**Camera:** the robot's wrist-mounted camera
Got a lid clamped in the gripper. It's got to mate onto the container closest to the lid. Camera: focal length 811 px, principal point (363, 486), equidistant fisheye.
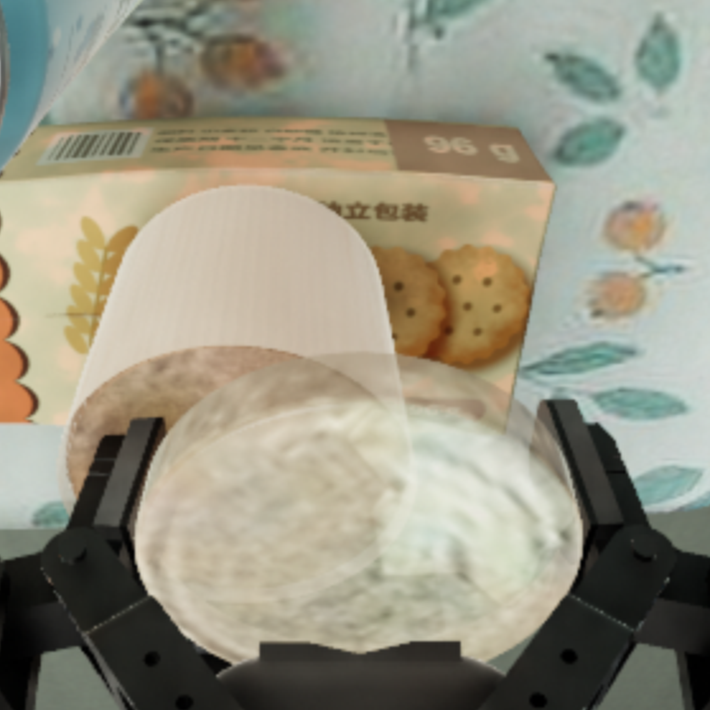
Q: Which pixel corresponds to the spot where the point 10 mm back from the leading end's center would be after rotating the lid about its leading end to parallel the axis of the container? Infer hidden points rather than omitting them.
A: (362, 568)
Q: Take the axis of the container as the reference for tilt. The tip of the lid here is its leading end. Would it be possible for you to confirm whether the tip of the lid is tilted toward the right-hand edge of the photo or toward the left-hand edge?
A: It is tilted toward the right-hand edge.
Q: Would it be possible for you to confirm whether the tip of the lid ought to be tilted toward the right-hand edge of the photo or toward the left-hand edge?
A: It ought to be tilted toward the left-hand edge.
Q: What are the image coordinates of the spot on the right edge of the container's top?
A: (408, 483)
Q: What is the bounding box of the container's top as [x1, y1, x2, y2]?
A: [67, 345, 409, 590]
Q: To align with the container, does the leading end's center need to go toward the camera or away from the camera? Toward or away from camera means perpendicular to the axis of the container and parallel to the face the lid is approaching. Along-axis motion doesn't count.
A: away
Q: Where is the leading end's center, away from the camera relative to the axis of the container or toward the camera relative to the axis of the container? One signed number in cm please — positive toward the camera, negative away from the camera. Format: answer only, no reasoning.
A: +1.01
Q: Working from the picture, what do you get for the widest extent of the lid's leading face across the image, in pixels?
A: 426 px
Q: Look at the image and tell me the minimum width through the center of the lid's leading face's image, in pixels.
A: 291 px
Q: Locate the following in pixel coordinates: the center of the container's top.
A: (236, 486)
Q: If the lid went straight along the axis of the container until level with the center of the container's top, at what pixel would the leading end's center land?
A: (351, 450)
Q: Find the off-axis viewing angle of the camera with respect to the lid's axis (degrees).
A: 48.4°
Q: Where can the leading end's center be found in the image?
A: (358, 527)
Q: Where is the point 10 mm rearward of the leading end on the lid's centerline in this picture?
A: (358, 568)
